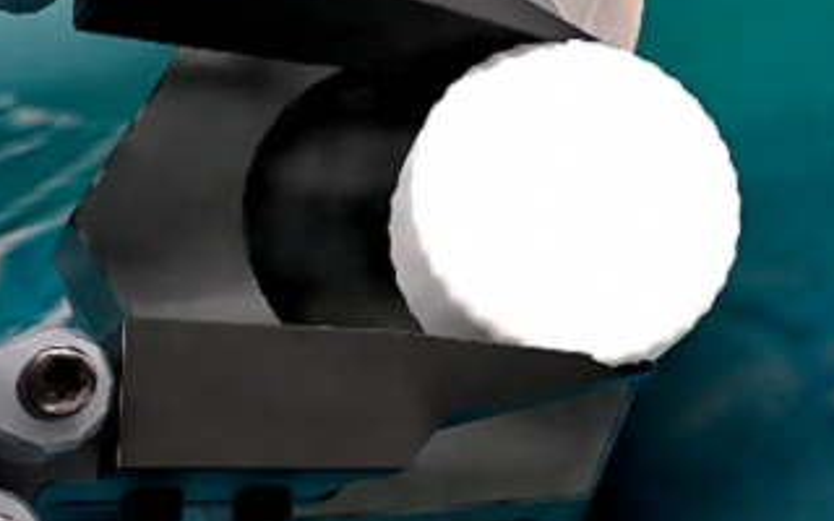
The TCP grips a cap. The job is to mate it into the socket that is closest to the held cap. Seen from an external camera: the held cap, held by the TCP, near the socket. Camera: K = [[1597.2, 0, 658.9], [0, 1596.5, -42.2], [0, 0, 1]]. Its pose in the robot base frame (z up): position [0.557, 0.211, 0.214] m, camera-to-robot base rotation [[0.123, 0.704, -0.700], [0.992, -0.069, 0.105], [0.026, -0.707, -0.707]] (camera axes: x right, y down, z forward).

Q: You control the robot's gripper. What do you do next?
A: Tilt the cap's tail end 8° right, pivoting on its leading end. Move the cap 13.9 mm left and 2.5 mm toward the top of the picture. Then slide it straight in.
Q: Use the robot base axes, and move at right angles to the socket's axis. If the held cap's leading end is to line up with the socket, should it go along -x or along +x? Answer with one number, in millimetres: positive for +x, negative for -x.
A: -2.2
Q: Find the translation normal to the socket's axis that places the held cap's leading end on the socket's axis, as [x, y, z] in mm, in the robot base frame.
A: [-2.2, -12.6, 6.1]
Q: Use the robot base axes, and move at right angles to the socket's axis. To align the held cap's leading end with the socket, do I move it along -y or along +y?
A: -y
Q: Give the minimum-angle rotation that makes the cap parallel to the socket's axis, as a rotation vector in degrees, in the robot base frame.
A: [-8, 1, 2]
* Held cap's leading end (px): (549, 234)
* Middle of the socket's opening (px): (411, 217)
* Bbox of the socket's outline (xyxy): [242, 62, 567, 388]
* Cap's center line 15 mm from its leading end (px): (581, 192)
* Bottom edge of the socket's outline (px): (399, 387)
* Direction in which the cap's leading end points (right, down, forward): [-0.29, 0.44, 0.85]
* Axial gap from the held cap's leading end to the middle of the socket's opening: 8.4 mm
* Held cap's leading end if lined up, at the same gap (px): (434, 196)
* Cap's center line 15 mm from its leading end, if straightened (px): (601, 195)
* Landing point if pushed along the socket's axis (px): (523, 253)
